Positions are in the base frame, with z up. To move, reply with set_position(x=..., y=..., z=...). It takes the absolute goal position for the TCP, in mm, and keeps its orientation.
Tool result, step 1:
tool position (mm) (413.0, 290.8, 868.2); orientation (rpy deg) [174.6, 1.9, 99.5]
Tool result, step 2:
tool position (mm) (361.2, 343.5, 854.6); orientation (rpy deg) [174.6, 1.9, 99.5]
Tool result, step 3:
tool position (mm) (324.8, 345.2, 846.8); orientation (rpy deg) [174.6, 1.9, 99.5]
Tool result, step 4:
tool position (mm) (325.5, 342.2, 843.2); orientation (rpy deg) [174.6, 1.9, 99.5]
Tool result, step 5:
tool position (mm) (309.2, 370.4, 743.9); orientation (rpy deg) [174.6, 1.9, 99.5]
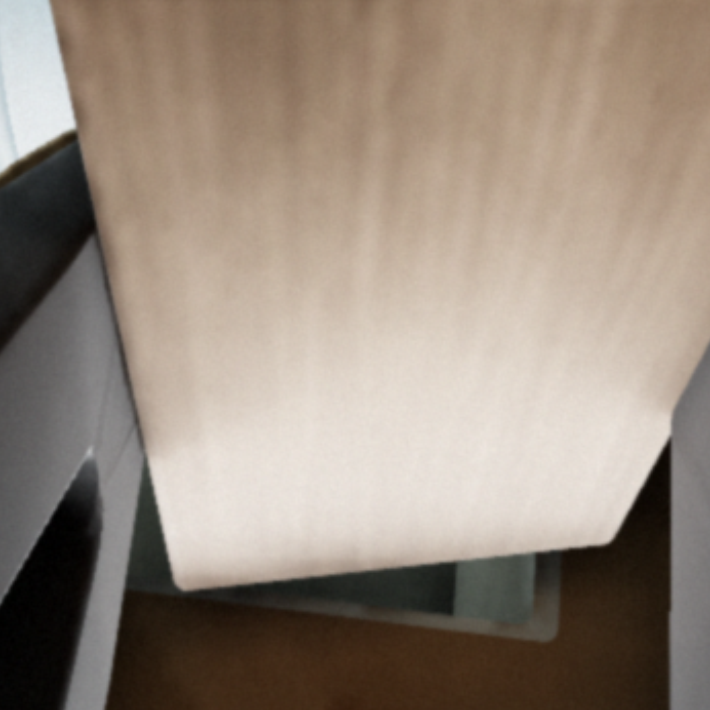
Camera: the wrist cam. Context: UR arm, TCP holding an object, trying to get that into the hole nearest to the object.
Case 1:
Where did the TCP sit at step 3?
(324.8, 345.2, 846.8)
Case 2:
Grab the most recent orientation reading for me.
[174.6, 1.9, 99.5]
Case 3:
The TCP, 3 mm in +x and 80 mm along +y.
set_position(x=312.2, y=450.4, z=743.9)
